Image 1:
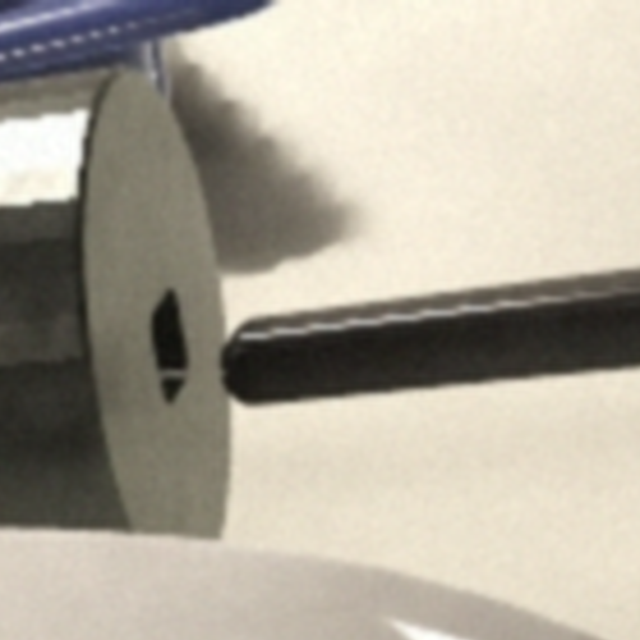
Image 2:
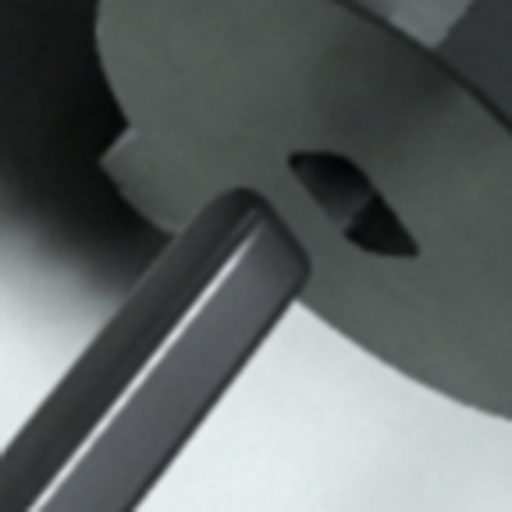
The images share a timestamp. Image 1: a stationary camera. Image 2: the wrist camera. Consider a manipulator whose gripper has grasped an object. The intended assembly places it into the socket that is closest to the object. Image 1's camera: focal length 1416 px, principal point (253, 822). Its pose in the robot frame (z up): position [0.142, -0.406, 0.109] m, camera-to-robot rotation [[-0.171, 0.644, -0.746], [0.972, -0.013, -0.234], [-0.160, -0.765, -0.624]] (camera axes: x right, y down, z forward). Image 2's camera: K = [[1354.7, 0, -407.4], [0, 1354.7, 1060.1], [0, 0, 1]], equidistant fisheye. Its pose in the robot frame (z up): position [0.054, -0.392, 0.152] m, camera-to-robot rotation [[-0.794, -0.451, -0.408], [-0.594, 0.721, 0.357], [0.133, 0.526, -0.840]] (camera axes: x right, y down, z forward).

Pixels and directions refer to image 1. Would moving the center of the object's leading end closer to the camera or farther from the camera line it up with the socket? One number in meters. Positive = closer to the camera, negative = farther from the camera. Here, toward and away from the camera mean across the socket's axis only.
-0.0034
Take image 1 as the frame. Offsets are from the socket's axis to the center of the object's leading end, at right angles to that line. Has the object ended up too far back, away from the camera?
No
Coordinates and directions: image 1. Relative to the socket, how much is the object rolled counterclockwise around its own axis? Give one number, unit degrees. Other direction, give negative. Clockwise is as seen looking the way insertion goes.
-6
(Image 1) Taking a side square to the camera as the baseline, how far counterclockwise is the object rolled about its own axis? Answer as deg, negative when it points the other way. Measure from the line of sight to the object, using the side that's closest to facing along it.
14
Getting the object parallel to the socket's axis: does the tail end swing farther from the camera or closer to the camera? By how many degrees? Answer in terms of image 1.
Closer, 1°
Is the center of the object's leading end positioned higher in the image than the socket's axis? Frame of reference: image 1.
No
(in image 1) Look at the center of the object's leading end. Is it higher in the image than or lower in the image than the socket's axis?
Lower
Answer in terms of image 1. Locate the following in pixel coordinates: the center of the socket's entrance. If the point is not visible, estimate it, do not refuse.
(170, 346)
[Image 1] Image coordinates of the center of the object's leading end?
(225, 364)
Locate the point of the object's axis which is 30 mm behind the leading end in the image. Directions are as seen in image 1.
(533, 333)
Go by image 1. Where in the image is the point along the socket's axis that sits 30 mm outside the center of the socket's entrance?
(467, 318)
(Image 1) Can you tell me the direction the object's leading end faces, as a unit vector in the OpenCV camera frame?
[-0.97, 0.02, 0.23]
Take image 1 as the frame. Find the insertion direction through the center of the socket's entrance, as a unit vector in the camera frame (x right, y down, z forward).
[-0.97, 0.01, 0.23]
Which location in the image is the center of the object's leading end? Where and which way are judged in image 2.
(274, 219)
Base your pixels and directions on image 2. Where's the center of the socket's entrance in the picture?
(352, 204)
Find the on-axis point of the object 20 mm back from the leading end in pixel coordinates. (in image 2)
(133, 396)
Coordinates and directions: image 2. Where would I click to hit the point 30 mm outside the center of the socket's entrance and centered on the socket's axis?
(141, 463)
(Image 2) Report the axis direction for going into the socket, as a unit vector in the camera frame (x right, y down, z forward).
[0.59, -0.72, -0.36]
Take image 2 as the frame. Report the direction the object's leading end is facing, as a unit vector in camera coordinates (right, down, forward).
[0.58, -0.73, -0.36]
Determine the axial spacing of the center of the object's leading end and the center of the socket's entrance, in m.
0.0064 m
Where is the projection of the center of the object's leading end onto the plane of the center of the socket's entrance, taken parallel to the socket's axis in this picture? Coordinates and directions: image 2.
(317, 168)
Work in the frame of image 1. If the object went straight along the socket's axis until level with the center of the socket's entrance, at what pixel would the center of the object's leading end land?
(163, 370)
